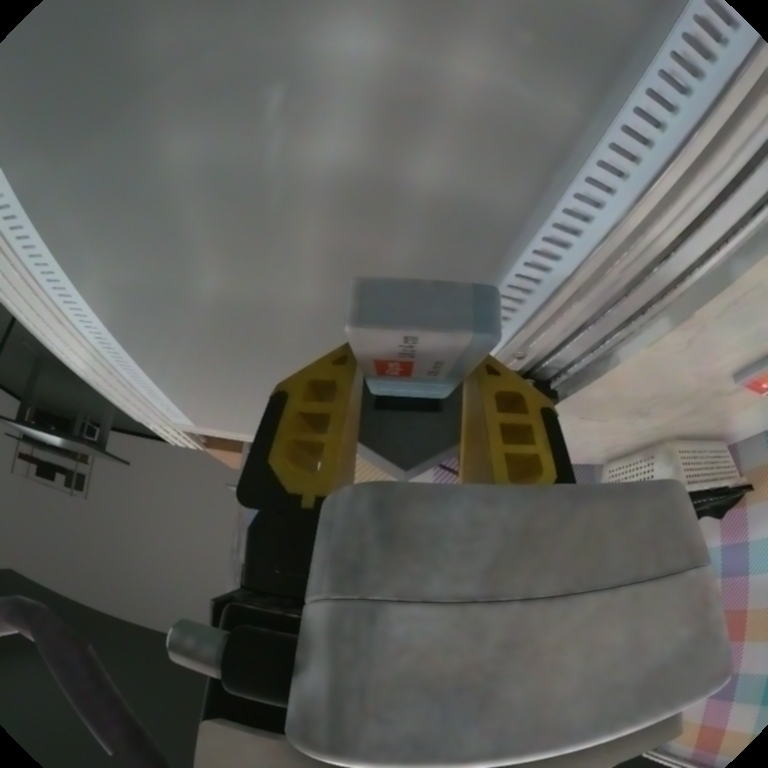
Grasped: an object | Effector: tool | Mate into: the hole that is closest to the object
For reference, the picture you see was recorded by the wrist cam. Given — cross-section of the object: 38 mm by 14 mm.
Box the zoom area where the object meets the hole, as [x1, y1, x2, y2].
[160, 130, 540, 510]
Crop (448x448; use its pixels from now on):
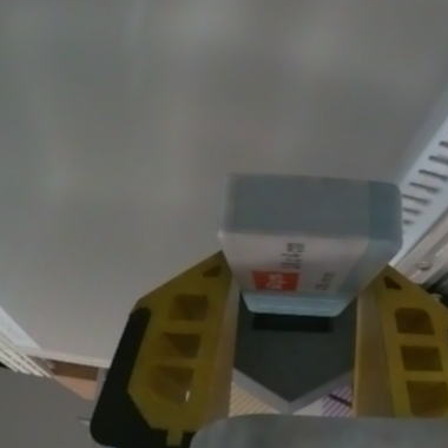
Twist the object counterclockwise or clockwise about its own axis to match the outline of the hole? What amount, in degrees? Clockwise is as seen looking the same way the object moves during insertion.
Counterclockwise, 1.0°
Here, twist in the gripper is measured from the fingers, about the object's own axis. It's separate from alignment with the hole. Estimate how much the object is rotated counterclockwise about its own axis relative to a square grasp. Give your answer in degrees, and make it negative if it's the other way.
-0.2
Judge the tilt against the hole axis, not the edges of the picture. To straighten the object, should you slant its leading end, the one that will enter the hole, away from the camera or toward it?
toward
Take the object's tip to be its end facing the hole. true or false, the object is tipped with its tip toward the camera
false
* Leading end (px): [294, 298]
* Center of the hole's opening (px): [292, 316]
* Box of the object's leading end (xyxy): [250, 279, 336, 316]
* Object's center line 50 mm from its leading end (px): [300, 269]
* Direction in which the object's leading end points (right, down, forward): [0.03, 0.18, 0.98]
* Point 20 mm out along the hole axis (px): [294, 299]
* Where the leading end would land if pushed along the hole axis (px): [292, 315]
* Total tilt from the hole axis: 14.0°
